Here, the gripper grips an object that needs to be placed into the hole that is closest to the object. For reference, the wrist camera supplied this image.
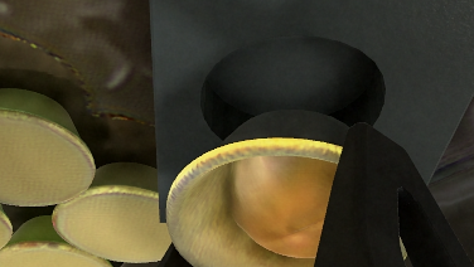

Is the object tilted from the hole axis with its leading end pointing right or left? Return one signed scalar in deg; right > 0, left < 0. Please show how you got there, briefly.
Leading end at (296, 158)
20 mm back along its center line: (290, 226)
If it were straight, that would be at (299, 233)
The difference has a component of 9.3 px left
At about 4.68 px/mm, that's 9.3 / 4.68 = 2.0 mm
Its back end leans asin(2.0 / 20) = 6° that way, so its leading end points right
=> 6
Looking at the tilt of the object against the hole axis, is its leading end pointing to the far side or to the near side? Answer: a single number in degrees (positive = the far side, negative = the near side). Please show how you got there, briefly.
If it were straight, the object would be seen about 54° from end-on
It's seen about 47° from end-on
Its back end leans 54 - 47 = 7° to the near side, so its leading end points to the far side
=> 7
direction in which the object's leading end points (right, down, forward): [0.11, -0.73, 0.68]
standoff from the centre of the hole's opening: 17.0 mm
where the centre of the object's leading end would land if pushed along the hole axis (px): (294, 102)
